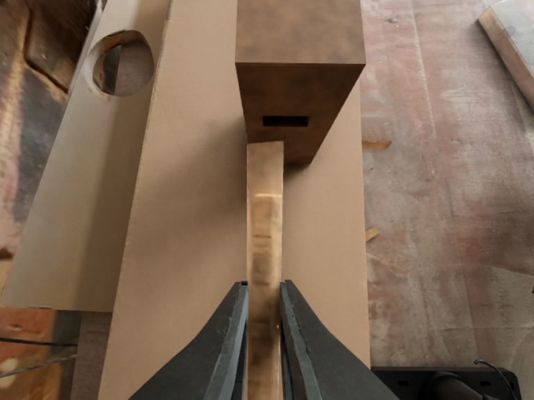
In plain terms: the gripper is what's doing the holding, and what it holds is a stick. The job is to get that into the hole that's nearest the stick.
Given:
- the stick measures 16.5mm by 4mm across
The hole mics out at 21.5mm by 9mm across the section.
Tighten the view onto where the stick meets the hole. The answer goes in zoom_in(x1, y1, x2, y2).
zoom_in(170, 90, 350, 270)
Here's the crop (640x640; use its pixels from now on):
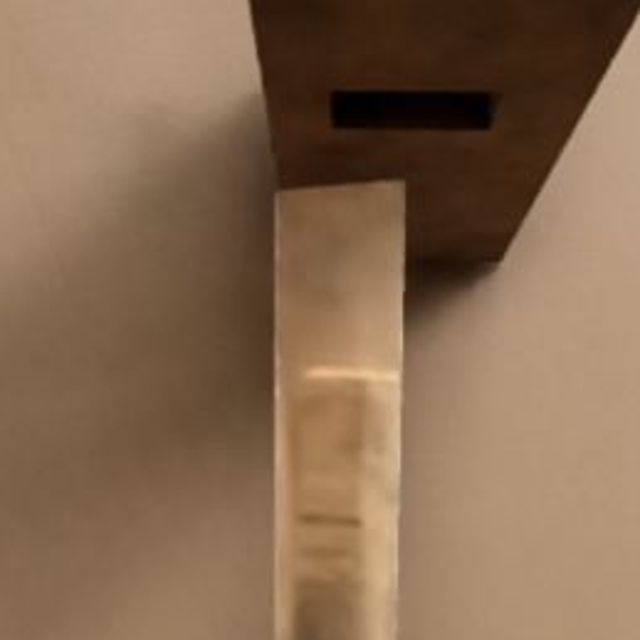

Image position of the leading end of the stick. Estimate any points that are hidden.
[342, 184]

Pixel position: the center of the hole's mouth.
[413, 111]

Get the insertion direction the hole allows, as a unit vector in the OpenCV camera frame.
[0.01, -0.98, 0.20]

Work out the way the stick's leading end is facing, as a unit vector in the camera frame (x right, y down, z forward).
[-0.01, -1.00, 0.10]

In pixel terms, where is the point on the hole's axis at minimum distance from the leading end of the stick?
[414, 178]

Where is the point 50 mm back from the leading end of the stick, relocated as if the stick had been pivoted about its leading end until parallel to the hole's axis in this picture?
[339, 585]

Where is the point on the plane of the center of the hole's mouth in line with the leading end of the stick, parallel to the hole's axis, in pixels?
[343, 117]

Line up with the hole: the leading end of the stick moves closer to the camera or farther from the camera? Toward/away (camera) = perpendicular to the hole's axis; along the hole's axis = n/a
Closer

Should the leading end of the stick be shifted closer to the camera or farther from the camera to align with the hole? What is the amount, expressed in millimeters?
Closer, 1 mm

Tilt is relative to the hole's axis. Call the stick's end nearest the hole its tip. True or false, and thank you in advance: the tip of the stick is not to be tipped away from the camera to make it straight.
False
